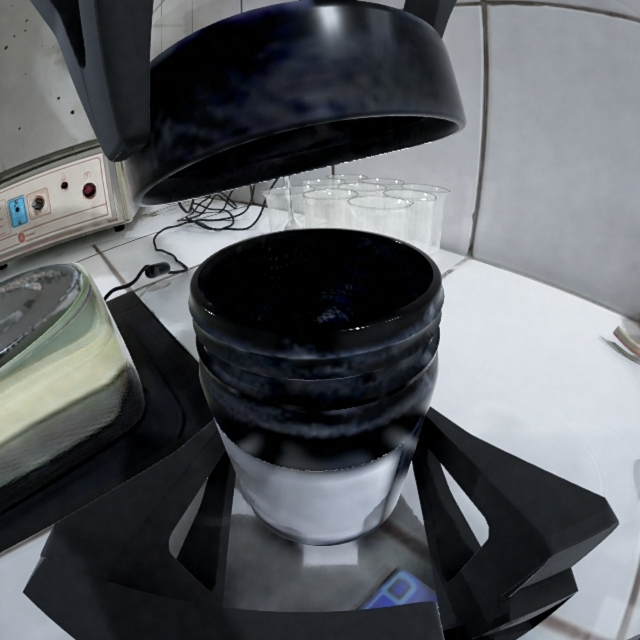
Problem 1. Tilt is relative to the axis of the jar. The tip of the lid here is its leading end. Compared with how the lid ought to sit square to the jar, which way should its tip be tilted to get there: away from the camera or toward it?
Away from the camera

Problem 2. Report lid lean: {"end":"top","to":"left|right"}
{"end":"top","to":"left"}

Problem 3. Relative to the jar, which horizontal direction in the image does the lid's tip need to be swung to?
Left

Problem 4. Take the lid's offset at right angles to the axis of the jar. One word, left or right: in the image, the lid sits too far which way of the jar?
left

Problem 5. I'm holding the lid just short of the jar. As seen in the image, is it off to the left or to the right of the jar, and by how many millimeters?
To the left, 2.3 mm

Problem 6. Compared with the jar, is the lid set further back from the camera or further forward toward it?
Further forward

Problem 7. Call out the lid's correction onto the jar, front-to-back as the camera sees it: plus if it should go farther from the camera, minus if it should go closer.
+2.8 mm
